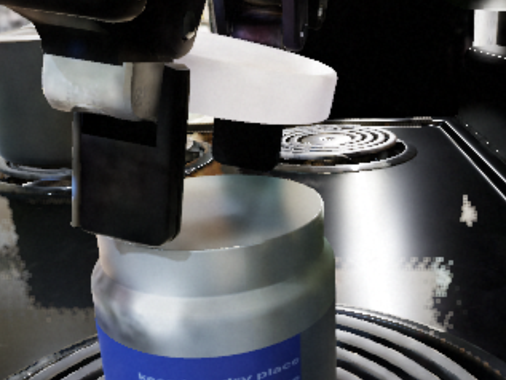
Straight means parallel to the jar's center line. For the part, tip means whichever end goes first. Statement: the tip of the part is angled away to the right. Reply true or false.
false
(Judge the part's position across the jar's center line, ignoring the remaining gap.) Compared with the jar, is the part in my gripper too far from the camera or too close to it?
It's too far from the camera.
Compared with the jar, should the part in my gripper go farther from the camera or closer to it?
It should go closer to the camera.
